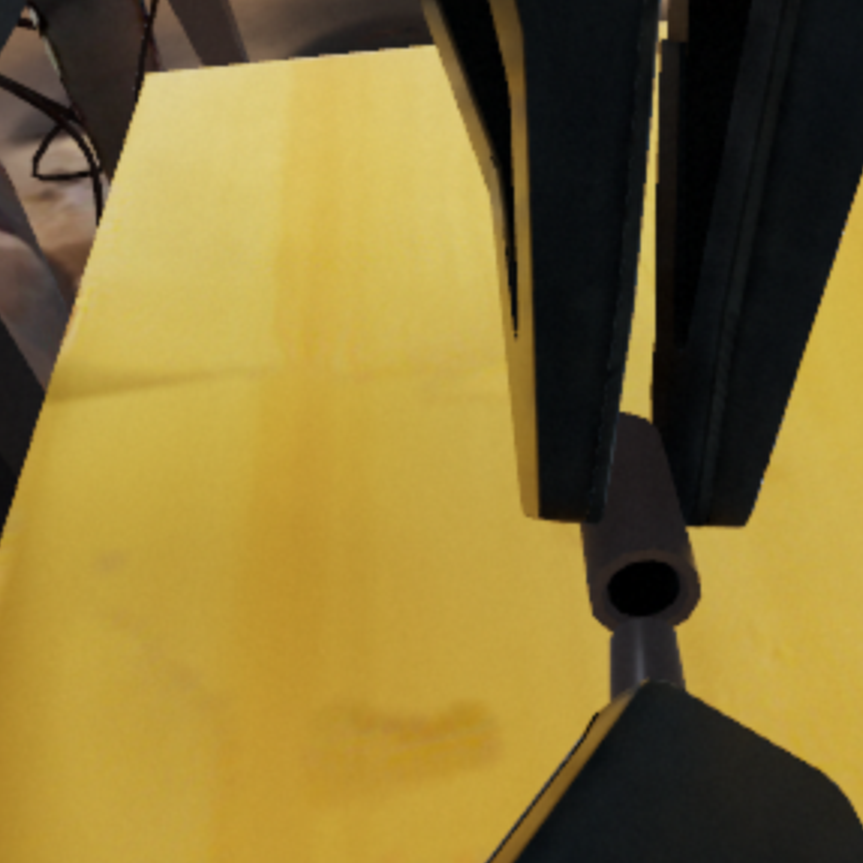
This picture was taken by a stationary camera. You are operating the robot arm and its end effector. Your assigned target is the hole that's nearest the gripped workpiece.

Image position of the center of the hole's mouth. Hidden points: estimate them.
(645, 593)
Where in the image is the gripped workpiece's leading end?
(643, 639)
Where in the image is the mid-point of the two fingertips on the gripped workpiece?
(670, 795)
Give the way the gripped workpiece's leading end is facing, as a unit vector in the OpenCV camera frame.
[-0.08, -0.61, 0.79]
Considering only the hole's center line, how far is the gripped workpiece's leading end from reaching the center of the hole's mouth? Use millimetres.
8 mm
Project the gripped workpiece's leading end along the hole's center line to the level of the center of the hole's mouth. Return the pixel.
(632, 565)
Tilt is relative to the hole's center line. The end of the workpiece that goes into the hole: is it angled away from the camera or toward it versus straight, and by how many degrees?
Toward the camera, 8°
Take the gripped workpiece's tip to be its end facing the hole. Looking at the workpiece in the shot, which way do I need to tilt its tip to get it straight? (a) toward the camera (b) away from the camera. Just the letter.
b
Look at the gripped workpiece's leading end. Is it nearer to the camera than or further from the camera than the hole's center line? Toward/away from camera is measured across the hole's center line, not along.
nearer
